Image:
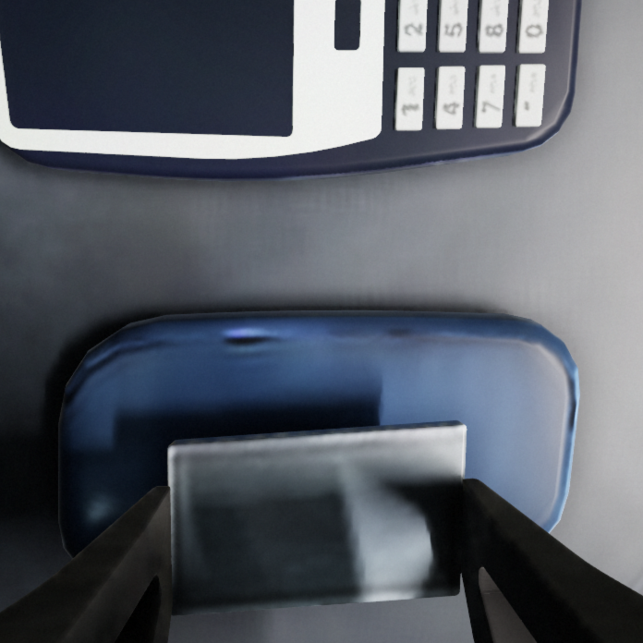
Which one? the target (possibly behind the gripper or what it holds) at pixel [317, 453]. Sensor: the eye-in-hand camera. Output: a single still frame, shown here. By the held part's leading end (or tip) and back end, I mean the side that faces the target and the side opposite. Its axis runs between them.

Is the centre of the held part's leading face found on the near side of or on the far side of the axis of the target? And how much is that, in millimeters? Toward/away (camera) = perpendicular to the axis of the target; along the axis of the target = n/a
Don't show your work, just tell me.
far side, 2.9 mm

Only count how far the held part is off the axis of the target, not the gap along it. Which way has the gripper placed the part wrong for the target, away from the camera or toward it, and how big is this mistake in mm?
Away from the camera, 2.9 mm.

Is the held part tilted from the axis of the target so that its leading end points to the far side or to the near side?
far side

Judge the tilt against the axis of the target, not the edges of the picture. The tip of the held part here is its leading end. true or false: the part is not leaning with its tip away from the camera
false

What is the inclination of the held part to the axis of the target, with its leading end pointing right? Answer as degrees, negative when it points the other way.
-1
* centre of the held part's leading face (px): [318, 510]
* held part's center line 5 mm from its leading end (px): [319, 519]
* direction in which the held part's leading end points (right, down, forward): [-0.03, 0.02, 1.00]
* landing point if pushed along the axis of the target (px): [318, 465]
